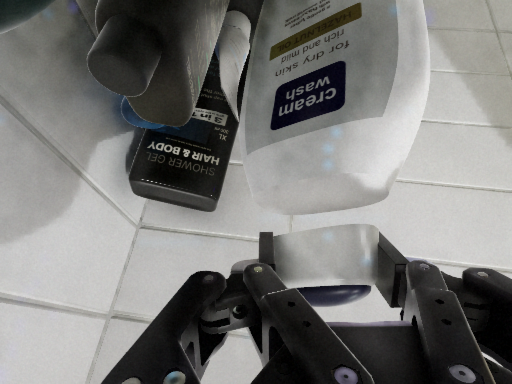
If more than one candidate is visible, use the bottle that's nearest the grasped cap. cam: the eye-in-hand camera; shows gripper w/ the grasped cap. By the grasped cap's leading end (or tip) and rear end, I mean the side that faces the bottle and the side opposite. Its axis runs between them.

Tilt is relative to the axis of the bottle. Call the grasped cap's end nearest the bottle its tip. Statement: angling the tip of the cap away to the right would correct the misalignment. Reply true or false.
true
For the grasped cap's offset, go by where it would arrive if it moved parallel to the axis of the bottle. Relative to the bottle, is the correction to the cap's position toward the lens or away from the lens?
Toward the lens
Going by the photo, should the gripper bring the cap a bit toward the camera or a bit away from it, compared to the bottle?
A bit toward the camera, 31.7 mm.
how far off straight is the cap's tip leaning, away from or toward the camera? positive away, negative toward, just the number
-6.7°
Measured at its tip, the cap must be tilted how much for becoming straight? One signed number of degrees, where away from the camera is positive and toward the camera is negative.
+6.7°
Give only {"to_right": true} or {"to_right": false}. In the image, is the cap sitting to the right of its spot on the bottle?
{"to_right": true}
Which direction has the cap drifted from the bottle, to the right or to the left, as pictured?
It has drifted to the right.
